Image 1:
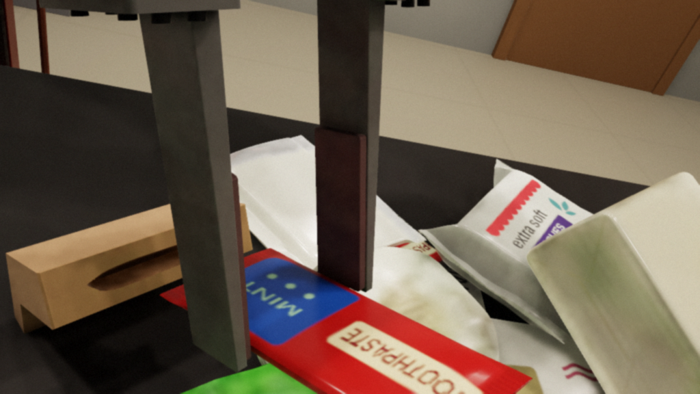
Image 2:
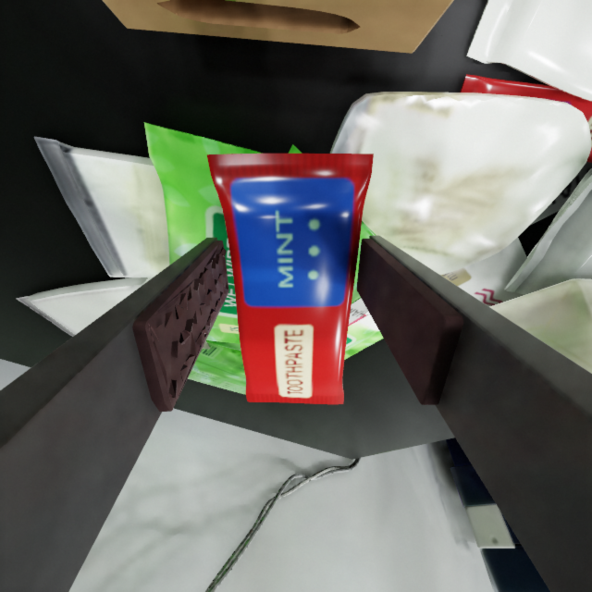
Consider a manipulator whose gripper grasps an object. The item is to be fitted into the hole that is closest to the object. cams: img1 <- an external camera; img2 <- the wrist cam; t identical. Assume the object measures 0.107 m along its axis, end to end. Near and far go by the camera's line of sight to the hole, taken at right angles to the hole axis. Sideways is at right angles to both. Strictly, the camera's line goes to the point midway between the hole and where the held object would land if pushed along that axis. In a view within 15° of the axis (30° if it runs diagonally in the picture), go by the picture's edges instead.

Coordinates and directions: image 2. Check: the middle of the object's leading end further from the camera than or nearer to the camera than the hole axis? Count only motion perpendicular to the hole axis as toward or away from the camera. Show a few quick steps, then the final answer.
Image 2: leading end at [291, 152], hole at [261, 16]
Image 1: leading end at [219, 269], hole at [155, 263]
Let g be the gap along the axis, d the offset away from image 2's camera, and s the offset to the right in image 2
s ≈ 9.0 mm
In image 2 it looks 26.1 mm out along the axis: 0.88 g + 0.48 d - 0.03 s = 26.1
In image 1 it looks -6.4 mm across the axis (down is positive): 0.79 d - 0.61 s = -6.4
Solving: g = 30.6 mm, d = -1.2 mm
So: Nearer

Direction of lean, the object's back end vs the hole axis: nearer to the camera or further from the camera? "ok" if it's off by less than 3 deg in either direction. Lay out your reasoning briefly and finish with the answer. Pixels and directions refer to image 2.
If it were straight, the object would be seen about 79° from end-on
It's seen about 90° from end-on
Its back end leans 90 - 79 = 11° further from the camera, so its leading end points nearer to the camera
So: Further

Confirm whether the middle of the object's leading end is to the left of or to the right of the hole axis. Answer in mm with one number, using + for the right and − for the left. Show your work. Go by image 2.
Leading end at [291, 152], hole at [261, 16]
Gap along the axis ≈ 30.6 mm
Pushed straight in, it lands at [297, 18]
Its miss has a component of 35.9 px to the right
Scale that way ≈ 3.98 px/mm
Offset = 35.9 / 3.98 = 9.0 mm
So: 9.0

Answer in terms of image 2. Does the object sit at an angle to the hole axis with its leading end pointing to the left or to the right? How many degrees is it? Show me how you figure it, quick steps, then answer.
Leading end at [291, 152]
50 mm back along its center line: [294, 303]
If it were straight, that would be at [283, 315]
The difference has a component of 12.6 px to the right
At about 2.79 px/mm, that's 12.6 / 2.79 = 4.5 mm
Its back end leans asin(4.5 / 50) = 5° that way, so its leading end points to the left
So: Left, 5 deg

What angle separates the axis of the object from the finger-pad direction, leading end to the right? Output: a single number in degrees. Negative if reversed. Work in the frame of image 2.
-1
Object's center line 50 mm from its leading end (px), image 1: [324, 326]
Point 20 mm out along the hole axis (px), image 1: [181, 273]
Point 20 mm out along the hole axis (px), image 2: [260, 107]
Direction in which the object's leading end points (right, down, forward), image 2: [-0.02, -0.88, -0.47]
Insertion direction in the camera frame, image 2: [0.06, -0.95, -0.29]
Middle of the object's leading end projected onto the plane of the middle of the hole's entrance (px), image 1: [176, 253]

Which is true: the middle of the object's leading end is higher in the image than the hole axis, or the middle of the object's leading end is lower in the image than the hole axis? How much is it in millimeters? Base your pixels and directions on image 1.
Higher, 6.2 mm

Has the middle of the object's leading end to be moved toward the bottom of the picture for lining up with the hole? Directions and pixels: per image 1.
Yes
